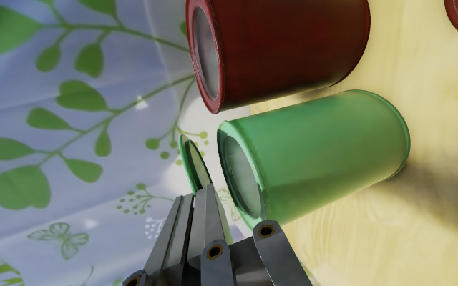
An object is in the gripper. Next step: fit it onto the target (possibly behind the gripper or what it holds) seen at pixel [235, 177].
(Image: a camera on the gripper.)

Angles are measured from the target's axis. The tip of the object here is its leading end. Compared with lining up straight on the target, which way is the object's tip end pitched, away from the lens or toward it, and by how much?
Toward the lens, 13°
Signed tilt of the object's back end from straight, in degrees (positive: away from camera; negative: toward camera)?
+13°
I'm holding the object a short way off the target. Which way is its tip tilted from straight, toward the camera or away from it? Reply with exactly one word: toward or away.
toward
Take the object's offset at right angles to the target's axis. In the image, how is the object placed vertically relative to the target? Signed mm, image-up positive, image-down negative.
+9 mm
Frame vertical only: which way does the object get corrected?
Toward the bottom
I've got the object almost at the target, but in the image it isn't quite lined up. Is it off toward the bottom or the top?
top
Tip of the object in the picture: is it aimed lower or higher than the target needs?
higher
